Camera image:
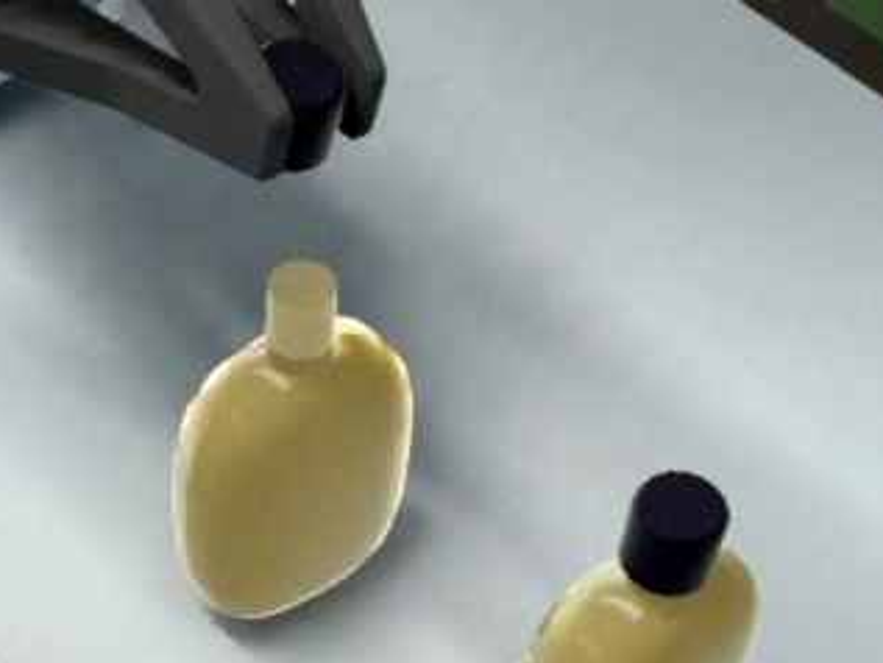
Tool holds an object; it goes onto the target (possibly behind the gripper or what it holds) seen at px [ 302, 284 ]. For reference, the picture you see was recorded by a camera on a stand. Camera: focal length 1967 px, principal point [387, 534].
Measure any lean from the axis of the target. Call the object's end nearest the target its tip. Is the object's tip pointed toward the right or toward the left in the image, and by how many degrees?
Toward the left, 6.4°

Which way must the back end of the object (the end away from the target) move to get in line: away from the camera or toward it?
Away from the camera

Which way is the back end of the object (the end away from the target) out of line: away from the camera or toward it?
Toward it

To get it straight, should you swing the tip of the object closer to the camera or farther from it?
closer

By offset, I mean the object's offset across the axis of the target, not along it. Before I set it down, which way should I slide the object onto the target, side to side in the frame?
Right

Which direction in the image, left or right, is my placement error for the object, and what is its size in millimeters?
Left, 3.9 mm

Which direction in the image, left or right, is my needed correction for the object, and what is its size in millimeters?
Right, 3.9 mm
